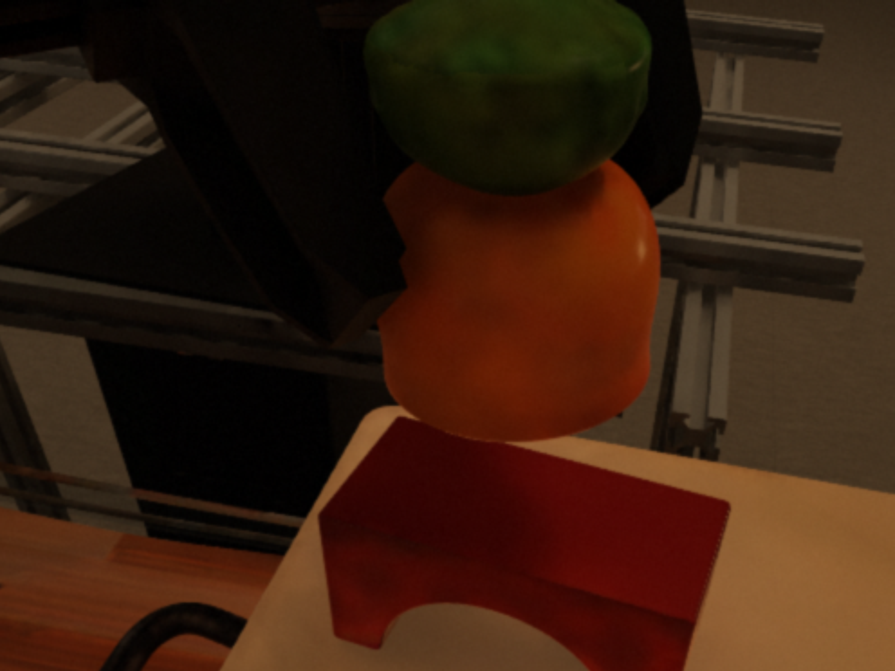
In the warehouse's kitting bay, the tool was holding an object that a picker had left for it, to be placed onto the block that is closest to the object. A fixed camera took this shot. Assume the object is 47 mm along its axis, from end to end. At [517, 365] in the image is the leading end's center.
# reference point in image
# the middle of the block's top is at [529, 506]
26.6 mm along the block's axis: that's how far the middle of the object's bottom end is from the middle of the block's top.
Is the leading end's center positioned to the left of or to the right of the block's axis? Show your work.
Leading end at [517, 365], block at [529, 506]
Gap along the axis ≈ 26.6 mm
Pushed straight on, it lands at [511, 507]
Its miss has a component of 18.4 px to the left
Scale that way ≈ 6.31 px/mm
Offset = 18.4 / 6.31 = 2.9 mm
=> left
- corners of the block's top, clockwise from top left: [396, 411], [734, 499], [696, 625], [313, 513]
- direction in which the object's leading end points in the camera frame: [0.00, 0.74, 0.68]
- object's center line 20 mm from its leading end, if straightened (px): [523, 228]
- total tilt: 4 degrees
